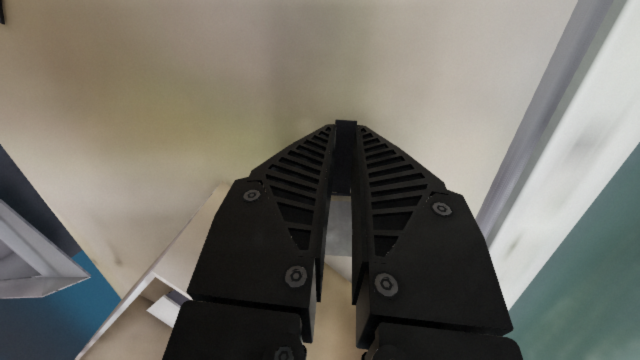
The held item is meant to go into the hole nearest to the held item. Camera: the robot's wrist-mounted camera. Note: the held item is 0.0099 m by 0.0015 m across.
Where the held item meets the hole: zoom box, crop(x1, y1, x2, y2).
crop(300, 120, 400, 220)
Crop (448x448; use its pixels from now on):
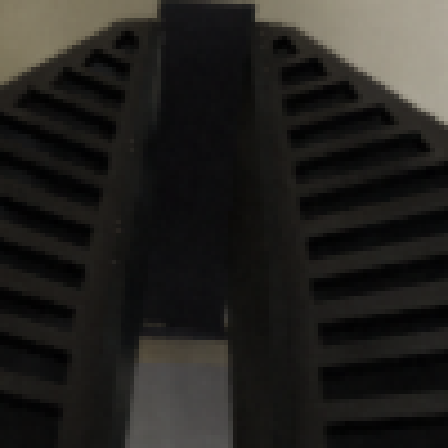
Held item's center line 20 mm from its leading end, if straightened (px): (193, 170)
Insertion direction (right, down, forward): [-0.01, 0.87, 0.49]
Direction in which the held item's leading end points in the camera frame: [-0.02, 0.90, 0.43]
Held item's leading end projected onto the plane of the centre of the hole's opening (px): (183, 334)
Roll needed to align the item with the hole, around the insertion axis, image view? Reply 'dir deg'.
ccw 11
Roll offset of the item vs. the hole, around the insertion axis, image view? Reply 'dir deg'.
cw 11
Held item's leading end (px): (183, 325)
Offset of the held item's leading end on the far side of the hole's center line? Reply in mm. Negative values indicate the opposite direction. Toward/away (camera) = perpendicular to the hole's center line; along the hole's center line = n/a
-0.4
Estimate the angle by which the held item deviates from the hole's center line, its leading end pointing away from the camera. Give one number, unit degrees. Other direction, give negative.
-4
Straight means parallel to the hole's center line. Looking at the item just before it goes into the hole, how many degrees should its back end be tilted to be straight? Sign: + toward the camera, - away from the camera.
+4°
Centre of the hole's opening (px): (181, 332)
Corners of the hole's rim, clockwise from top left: (136, 325), (226, 329), (227, 340), (136, 336)
